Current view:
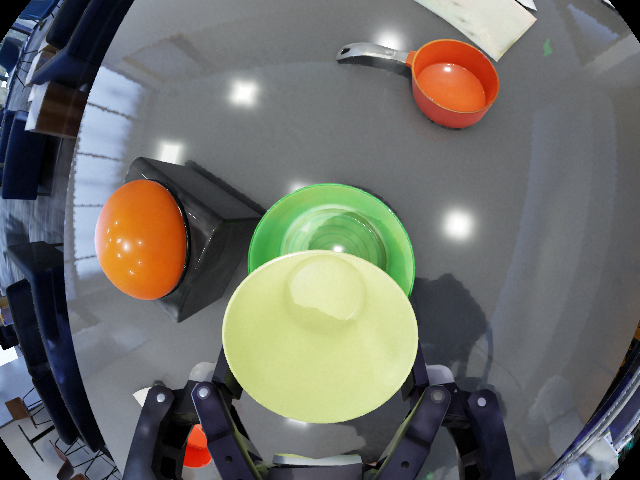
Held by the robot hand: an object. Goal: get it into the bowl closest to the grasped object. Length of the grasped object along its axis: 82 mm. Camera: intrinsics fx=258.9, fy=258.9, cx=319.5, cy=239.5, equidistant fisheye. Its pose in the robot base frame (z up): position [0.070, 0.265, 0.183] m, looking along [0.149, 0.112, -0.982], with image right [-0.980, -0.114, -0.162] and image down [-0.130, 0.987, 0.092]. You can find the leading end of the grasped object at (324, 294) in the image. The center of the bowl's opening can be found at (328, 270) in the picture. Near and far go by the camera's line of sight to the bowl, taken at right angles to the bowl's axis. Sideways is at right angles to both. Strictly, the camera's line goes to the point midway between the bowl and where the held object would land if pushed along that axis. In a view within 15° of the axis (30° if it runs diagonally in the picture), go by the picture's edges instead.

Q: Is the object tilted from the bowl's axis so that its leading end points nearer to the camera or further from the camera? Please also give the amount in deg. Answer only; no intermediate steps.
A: 4.8° further
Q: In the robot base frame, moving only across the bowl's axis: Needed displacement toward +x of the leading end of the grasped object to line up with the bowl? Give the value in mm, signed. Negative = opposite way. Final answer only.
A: 0
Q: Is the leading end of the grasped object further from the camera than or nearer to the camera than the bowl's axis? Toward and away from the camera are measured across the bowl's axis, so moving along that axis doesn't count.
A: further
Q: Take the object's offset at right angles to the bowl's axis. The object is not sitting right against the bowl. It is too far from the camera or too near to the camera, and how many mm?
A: Too far from the camera, by 15 mm.
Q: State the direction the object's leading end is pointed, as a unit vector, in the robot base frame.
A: [0.11, 0.05, -0.99]
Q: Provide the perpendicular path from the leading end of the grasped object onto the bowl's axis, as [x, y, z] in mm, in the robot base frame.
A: [-0.1, -16.2, 0.0]
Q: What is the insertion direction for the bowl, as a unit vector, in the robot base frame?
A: [0.00, 0.00, -1.00]
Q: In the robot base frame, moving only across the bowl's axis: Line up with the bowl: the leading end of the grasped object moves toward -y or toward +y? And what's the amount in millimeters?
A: 16 mm -y
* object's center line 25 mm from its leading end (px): (323, 305)
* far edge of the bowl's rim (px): (292, 335)
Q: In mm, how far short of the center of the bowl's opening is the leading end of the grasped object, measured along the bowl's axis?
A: Hard to tell from nearly end-on: roughly 0 to 9 mm. A side view would settle it.
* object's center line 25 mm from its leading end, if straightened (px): (318, 306)
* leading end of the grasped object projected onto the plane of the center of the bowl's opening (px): (325, 292)
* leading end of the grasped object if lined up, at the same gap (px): (327, 271)
